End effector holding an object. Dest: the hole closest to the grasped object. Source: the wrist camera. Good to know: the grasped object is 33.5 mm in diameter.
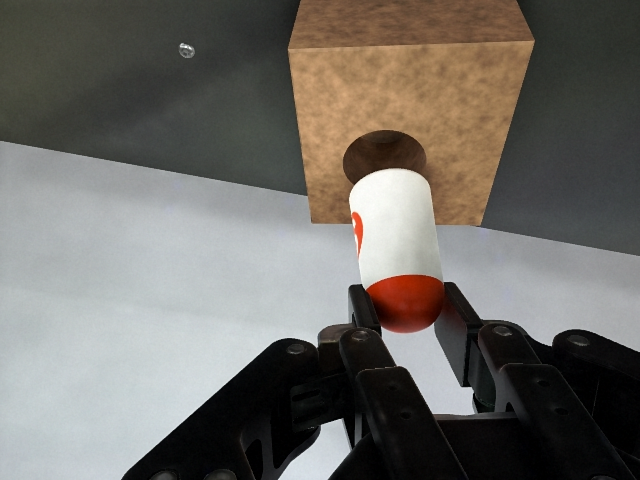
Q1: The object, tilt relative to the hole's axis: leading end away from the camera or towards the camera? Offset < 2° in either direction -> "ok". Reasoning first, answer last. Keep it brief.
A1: If it were straight, the object would be seen about 44° from end-on
It's seen about 53° from end-on
Its rear end leans 53 - 44 = 9° away from the camera, so its leading end points towards the camera
So: towards

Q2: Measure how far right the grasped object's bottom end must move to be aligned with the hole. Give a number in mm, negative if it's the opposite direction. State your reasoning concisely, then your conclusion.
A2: Leading end at [388, 191], hole at [384, 164]
Gap along the axis ≈ 6.8 mm
Pushed straight in, it lands at [388, 180]
Its miss has a component of 4.1 px right
Scale that way ≈ 2.4 px/mm
Offset = 4.1 / 2.4 = 1.7 mm
So: -1.7

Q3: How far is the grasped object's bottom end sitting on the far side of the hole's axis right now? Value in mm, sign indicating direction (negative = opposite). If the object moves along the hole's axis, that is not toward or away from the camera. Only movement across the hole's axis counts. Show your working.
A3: Leading end at [388, 191], hole at [384, 164]
Gap along the axis ≈ 6.8 mm
Pushed straight in, it lands at [388, 180]
Its miss has a component of 16.2 px away from the camera
Scale that way ≈ 1.8 px/mm
Offset = 16.2 / 1.8 = 9.0 mm
So: 9.0

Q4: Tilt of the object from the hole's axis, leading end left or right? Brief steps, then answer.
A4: Leading end at [388, 191]
50 mm back along its center line: [404, 301]
If it were straight, that would be at [390, 291]
The difference has a component of 14.6 px right
At about 2.86 px/mm, that's 14.6 / 2.86 = 5.1 mm
Its rear end leans asin(5.1 / 50) = 6° that way, so its leading end points left
So: left
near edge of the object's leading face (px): [389, 166]
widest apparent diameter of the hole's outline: 84 px
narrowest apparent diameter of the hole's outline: 64 px
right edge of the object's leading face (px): [427, 187]
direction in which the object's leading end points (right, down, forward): [-0.04, -0.85, 0.52]
